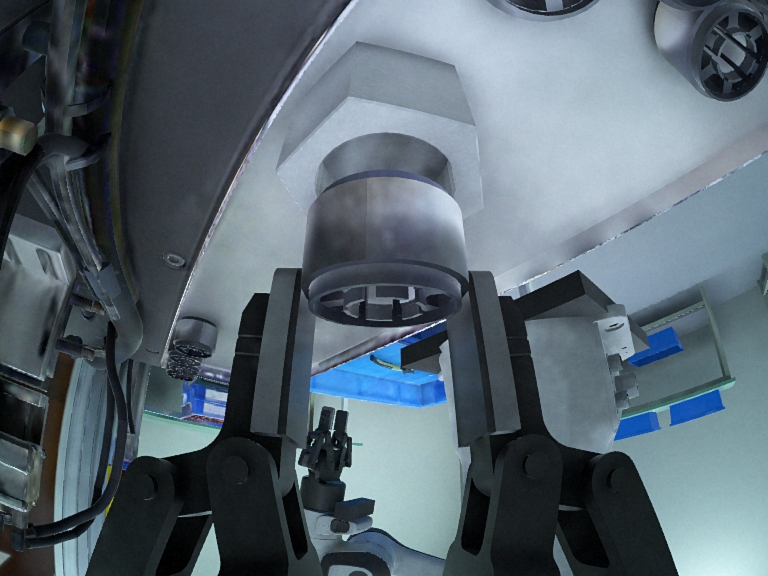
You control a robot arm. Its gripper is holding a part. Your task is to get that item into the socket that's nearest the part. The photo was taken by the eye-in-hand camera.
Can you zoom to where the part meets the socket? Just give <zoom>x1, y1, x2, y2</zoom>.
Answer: <zoom>260, 90, 560, 390</zoom>
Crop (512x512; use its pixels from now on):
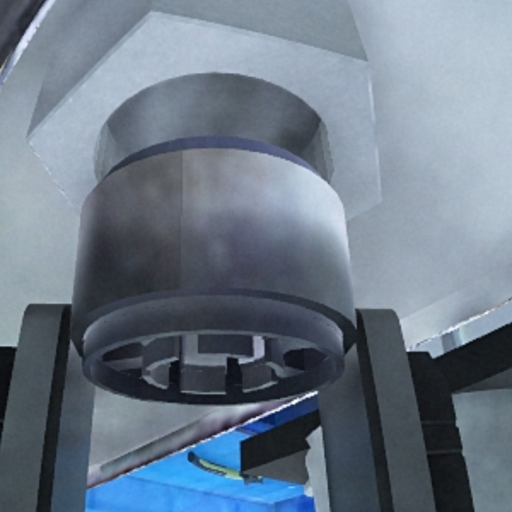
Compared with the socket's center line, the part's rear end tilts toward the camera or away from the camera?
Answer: away
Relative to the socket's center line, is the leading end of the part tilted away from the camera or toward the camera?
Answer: toward
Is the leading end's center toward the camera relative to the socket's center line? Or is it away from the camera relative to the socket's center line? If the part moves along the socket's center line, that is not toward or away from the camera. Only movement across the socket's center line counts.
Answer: toward
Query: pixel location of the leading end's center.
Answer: [212, 208]
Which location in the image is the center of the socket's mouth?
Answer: [214, 169]
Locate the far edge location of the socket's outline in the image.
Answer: [214, 243]
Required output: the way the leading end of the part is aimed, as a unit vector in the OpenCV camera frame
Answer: [0.00, -0.94, 0.34]
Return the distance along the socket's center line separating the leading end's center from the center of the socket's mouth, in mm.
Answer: 12 mm
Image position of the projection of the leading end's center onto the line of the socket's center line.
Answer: [214, 227]
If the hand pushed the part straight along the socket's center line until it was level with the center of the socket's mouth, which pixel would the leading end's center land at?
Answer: [212, 150]
